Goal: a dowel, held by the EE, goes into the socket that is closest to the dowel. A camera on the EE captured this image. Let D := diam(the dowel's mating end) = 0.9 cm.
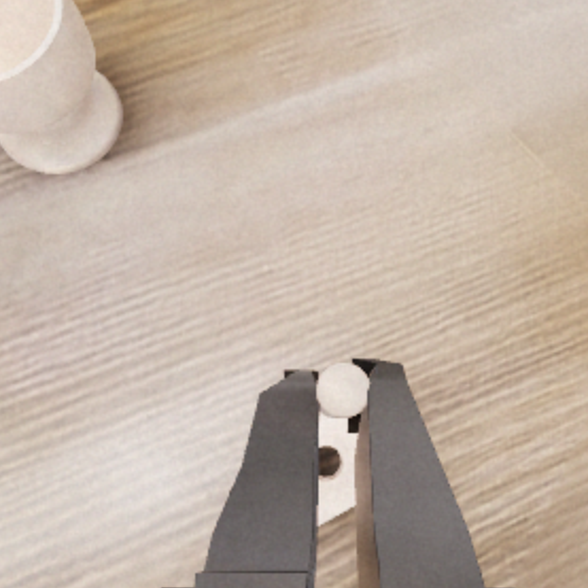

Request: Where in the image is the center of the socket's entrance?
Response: (326, 463)
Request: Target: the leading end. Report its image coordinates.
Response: (333, 399)
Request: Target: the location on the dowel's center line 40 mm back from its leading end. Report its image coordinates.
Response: (339, 389)
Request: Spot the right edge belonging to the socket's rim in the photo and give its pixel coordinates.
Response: (343, 463)
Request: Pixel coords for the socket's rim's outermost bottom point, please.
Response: (325, 481)
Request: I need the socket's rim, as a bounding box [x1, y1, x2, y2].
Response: [309, 445, 343, 481]
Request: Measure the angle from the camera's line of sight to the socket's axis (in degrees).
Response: 2 deg
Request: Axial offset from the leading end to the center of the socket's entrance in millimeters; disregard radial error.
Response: Hard to tell from nearly end-on: about 21 to 40 mm. A look from the side would help.
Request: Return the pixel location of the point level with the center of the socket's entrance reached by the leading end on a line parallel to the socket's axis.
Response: (331, 406)
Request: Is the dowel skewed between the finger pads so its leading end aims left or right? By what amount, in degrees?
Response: Right, 1 deg
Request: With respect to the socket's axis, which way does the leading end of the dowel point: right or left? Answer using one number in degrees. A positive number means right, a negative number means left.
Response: 0
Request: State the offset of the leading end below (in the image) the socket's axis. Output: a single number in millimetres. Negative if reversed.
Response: -16.4
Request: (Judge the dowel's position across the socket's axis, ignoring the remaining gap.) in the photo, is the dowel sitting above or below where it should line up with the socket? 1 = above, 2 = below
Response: 1
